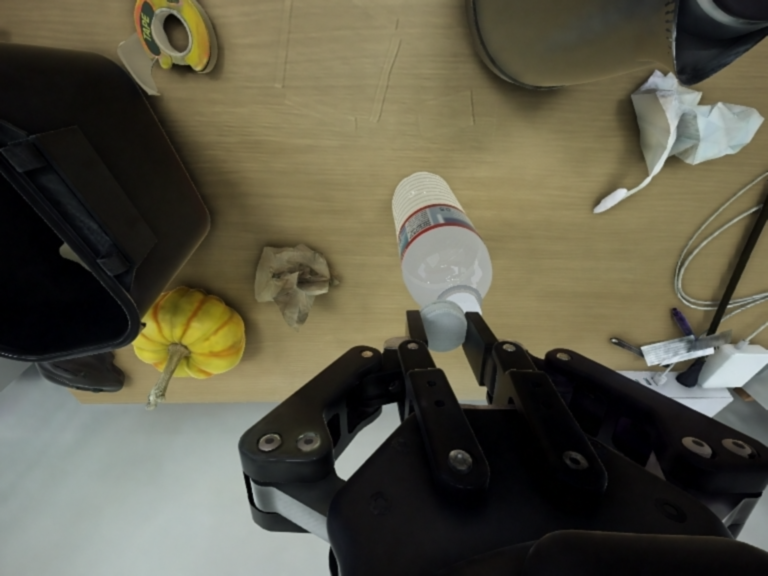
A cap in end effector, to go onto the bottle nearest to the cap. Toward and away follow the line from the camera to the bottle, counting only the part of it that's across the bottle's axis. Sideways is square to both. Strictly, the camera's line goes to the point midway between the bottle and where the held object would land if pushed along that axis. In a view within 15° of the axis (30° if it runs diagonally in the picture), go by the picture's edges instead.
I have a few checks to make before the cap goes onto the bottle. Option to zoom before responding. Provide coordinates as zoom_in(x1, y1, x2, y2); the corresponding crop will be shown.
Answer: zoom_in(360, 240, 500, 380)
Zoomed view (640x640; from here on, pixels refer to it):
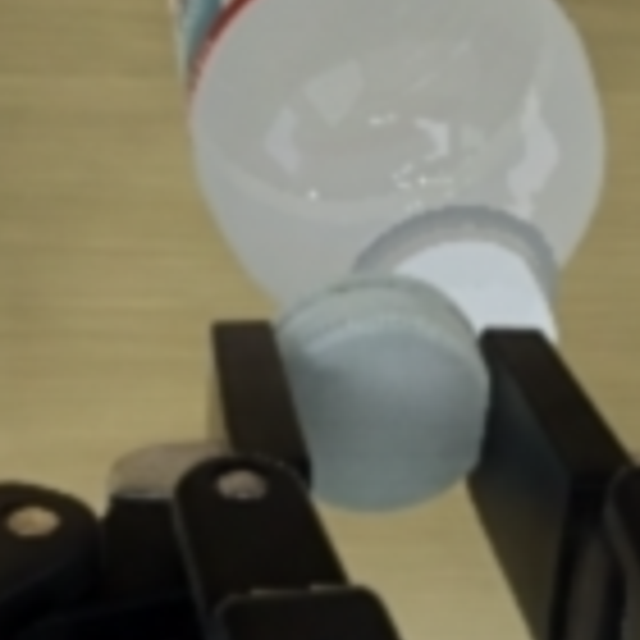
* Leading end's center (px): [365, 371]
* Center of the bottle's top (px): [470, 350]
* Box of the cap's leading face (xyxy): [251, 270, 480, 465]
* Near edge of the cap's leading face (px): [333, 276]
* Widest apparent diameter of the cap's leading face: 231 px
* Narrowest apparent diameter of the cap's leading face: 194 px
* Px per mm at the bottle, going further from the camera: 5.5
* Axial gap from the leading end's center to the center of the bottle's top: 9 mm
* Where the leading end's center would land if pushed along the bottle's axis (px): [352, 324]
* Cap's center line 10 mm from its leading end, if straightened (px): [381, 429]
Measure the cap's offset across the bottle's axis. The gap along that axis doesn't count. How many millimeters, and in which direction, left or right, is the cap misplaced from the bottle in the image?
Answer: 13 mm, left
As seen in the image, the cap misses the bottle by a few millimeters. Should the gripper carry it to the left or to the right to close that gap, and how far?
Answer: To the right, 13 mm
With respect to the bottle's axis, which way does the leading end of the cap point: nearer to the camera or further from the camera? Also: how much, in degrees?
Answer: Further, 11 degrees
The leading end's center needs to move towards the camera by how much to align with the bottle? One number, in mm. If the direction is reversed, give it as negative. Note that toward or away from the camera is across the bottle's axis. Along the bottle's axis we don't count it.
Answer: -10
